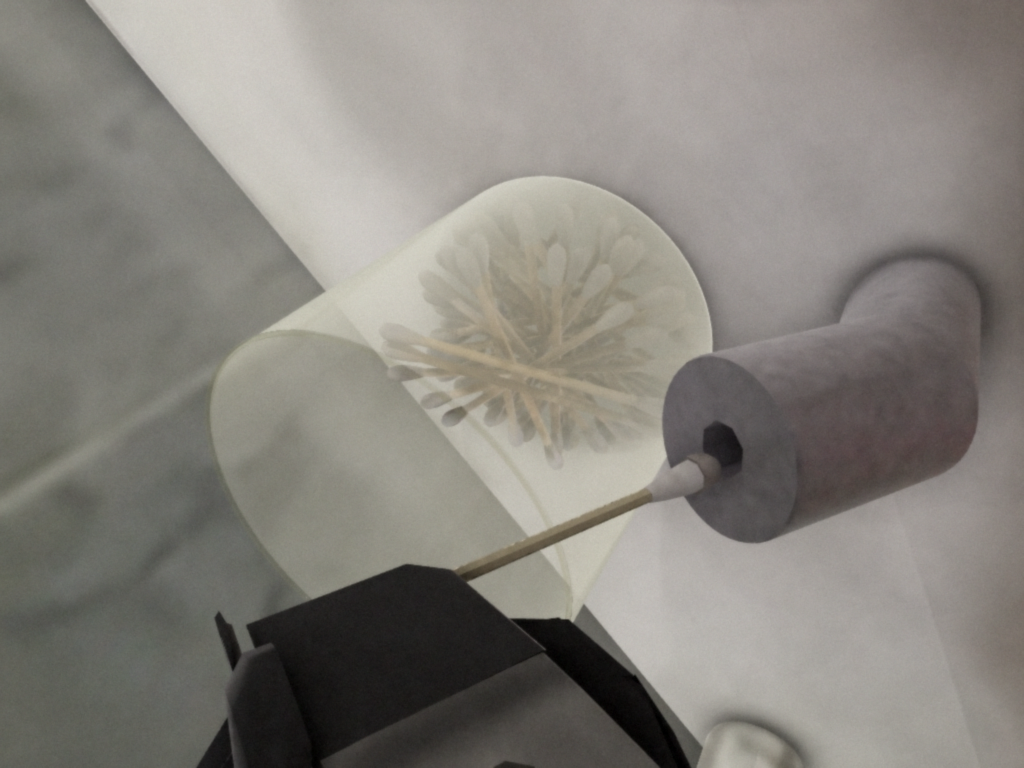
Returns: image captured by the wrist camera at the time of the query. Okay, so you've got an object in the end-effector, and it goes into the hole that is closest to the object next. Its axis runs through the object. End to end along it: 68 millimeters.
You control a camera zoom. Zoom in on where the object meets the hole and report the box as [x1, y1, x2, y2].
[520, 260, 820, 560]
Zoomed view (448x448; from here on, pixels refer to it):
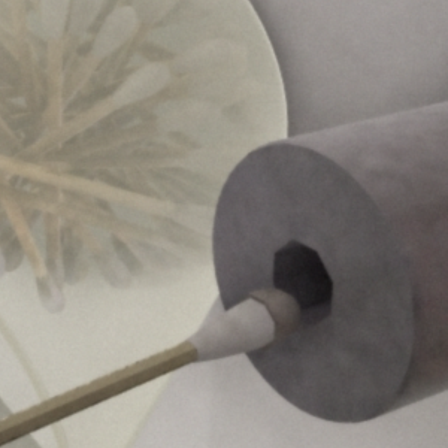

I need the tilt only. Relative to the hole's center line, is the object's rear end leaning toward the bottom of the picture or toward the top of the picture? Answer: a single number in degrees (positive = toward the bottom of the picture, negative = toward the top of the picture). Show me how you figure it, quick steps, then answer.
Leading end at x=292, y=307
30 mm back along its center line: x=36, y=417
If it were straight, that would be at x=23, y=391
The difference has a component of 28.0 px toward the bottom of the picture
At about 11.92 px/mm, that's 28.0 / 11.92 = 2.3 mm
Its rear end leans asin(2.3 / 30) = 4° that way, so its leading end points toward the top of the picture
=> 4

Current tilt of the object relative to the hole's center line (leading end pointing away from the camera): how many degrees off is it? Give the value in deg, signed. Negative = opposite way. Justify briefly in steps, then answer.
If it were straight, the object would be seen about 52° from end-on
It's seen about 51° from end-on
Its rear end leans 52 - 51 = 1° nearer to the camera, so its leading end points further from the camera
=> 1

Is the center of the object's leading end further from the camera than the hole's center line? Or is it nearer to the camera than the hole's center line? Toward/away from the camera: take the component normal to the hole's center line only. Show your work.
Leading end at x=292, y=307, hole at x=301, y=283
Gap along the axis ≈ 0.9 mm
Pushed straight in, it lands at x=299, y=304
Its miss has a component of 9.6 px further from the camera
Scale that way ≈ 6.59 px/mm
Offset = 9.6 / 6.59 = 1.5 mm
=> Further
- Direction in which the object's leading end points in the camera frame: [0.85, -0.26, 0.45]
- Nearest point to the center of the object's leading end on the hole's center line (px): x=295, y=285
